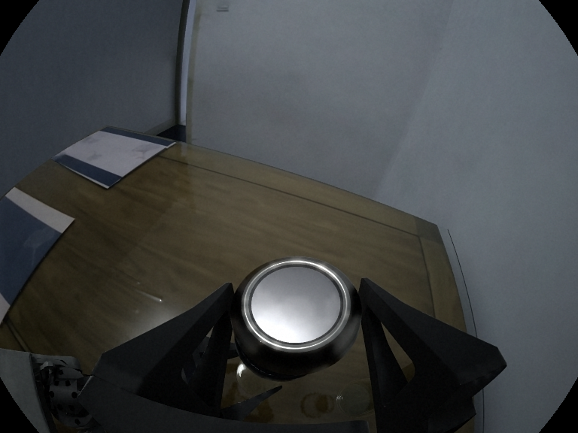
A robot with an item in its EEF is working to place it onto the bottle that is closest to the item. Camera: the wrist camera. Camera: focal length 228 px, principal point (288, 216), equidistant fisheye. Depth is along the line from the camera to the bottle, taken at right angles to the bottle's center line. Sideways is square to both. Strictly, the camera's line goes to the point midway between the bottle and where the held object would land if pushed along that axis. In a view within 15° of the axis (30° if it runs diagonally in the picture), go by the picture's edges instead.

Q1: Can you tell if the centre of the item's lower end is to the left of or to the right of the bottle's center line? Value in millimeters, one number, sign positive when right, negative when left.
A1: 0
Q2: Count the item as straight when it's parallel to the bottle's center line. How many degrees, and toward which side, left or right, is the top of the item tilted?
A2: 13.0 degrees, left
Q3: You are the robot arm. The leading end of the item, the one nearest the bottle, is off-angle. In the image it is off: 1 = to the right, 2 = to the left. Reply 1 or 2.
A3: 1
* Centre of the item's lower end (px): (296, 312)
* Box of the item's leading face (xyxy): [232, 263, 360, 375]
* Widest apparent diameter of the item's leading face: 128 px
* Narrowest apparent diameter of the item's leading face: 111 px
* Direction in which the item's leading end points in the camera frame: [0.03, 0.78, 0.63]
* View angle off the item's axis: 26.8°
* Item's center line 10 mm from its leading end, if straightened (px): (300, 304)
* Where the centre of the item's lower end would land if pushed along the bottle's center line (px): (284, 333)
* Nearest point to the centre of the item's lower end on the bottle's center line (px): (294, 313)
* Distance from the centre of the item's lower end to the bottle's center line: 1 mm
